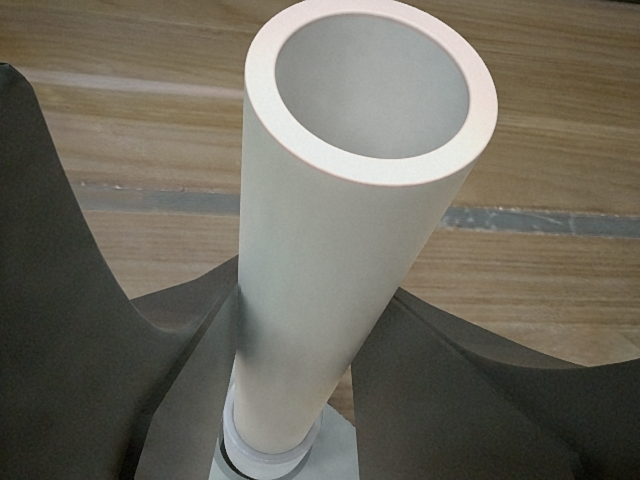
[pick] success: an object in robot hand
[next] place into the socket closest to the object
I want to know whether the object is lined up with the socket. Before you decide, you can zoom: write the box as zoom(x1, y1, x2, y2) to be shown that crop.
zoom(120, 260, 340, 480)
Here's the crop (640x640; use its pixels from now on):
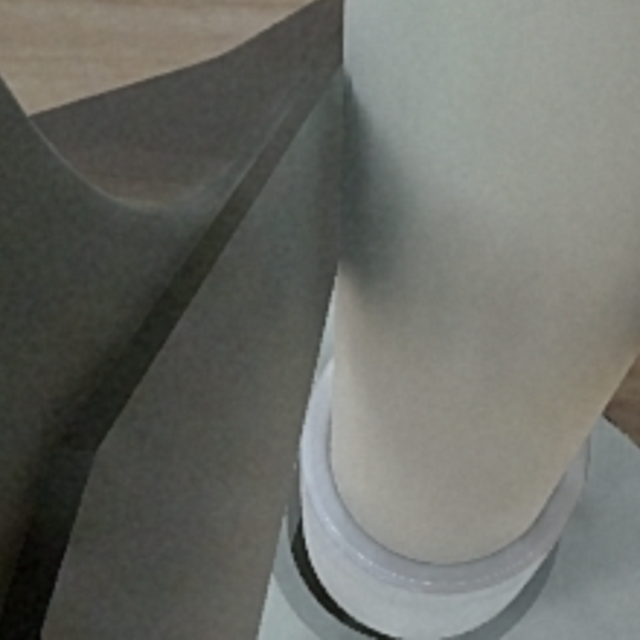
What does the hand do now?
Tilt the object's rear end 2° up in the image, pivoting on its lower end. Move the object 0.001 m left and 0.001 m up in the image. Then slide it straight in.
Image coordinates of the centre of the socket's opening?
(414, 507)
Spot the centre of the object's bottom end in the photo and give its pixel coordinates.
(425, 510)
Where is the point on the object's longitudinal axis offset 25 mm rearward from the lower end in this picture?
(437, 472)
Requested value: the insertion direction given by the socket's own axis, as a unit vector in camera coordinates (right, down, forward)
[-0.14, 0.52, 0.84]
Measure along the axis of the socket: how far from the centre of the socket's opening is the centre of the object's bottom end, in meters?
Can't tell exactly when looking along the axis: probably 0.000 to 0.011 m. A side view would settle it.
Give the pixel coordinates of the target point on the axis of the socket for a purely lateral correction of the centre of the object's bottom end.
(415, 504)
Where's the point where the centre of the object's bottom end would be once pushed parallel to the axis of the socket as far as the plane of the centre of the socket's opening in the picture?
(425, 513)
